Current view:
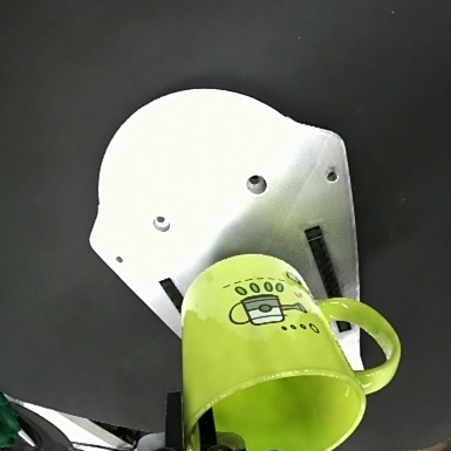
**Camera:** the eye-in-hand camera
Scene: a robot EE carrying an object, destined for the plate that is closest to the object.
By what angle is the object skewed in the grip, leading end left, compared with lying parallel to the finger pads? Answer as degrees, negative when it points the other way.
1
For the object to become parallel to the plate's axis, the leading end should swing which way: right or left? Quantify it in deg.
Right, 13°
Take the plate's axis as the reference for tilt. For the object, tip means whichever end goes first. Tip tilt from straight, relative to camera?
4° away from the camera.
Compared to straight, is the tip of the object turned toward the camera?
No
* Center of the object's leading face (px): (245, 309)
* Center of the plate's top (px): (248, 285)
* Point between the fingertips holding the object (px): (189, 406)
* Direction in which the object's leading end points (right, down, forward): [-0.03, -0.53, 0.85]
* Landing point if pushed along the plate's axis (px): (247, 284)
